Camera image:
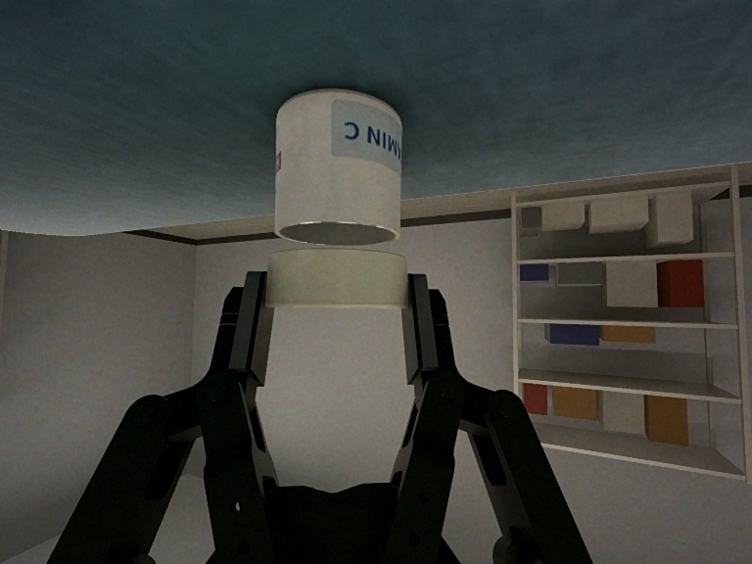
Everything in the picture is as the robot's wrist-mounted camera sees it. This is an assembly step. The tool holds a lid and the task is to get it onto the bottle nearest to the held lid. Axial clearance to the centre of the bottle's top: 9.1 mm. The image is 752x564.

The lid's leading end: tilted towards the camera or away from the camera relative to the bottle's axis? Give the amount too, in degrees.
0°
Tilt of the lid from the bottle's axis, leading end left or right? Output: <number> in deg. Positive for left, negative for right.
0
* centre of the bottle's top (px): (338, 235)
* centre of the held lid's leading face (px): (339, 258)
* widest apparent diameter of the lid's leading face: 138 px
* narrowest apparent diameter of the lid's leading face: 18 px
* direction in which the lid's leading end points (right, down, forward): [0.01, -1.00, 0.06]
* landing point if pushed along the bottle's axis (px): (339, 235)
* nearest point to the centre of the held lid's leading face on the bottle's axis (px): (338, 258)
